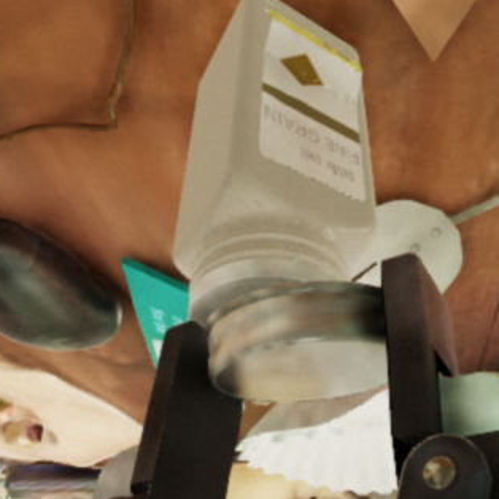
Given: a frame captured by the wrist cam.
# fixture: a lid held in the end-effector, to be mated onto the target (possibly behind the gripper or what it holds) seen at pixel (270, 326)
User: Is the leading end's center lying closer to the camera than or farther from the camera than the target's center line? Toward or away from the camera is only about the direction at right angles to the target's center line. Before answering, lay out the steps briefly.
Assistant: Leading end at [309, 326], target at [270, 326]
Gap along the axis ≈ 6.8 mm
Pushed straight on, it lands at [308, 301]
Its miss has a component of 25.7 px closer to the camera
Scale that way ≈ 2.37 px/mm
Offset = 25.7 / 2.37 = 10.8 mm
Answer: Closer

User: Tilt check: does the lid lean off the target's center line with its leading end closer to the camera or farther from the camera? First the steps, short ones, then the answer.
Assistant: If it were straight, the lid would be seen about 58° from end-on
It's seen about 68° from end-on
Its tail end leans 68 - 58 = 10° farther from the camera, so its leading end points closer to the camera
Answer: Closer

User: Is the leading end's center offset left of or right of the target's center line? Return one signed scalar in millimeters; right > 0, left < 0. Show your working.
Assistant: Leading end at [309, 326], target at [270, 326]
Gap along the axis ≈ 6.8 mm
Pushed straight on, it lands at [308, 301]
Its miss has a component of 37.7 px right
Scale that way ≈ 4.34 px/mm
Offset = 37.7 / 4.34 = 8.7 mm
Answer: 8.7

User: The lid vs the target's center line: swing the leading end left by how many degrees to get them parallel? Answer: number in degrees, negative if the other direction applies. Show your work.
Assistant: Leading end at [309, 326]
10 mm back along its center line: [313, 370]
If it were straight, that would be at [309, 367]
The difference has a component of 3.9 px right
At about 4.79 px/mm, that's 3.9 / 4.79 = 0.8 mm
Its tail end leans asin(0.8 / 10) = 5° that way, so its leading end points left
Answer: -5
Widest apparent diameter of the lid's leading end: 208 px
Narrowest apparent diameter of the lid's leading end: 81 px
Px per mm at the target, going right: 4.2
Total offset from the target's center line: 13.9 mm
